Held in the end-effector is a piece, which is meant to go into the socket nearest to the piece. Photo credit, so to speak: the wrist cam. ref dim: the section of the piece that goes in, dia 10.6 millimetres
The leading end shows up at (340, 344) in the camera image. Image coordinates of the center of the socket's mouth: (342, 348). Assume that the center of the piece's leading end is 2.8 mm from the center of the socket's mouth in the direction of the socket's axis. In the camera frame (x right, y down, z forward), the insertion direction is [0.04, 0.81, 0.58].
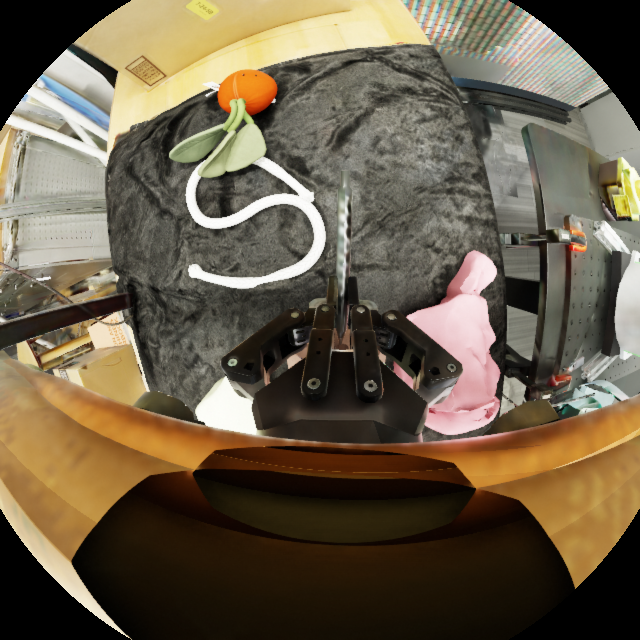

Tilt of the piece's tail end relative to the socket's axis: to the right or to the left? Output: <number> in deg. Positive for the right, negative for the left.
1
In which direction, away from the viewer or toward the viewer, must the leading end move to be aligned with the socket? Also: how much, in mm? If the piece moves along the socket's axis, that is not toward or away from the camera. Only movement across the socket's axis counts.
Toward, 1.9 mm
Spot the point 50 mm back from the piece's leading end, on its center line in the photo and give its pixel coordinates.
(342, 295)
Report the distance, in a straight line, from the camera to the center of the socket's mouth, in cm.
23.0 cm
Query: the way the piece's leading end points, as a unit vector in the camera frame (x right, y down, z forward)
[0.01, 0.81, 0.59]
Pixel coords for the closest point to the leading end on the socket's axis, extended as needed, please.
(342, 345)
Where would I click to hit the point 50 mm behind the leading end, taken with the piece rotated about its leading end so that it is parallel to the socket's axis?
(341, 295)
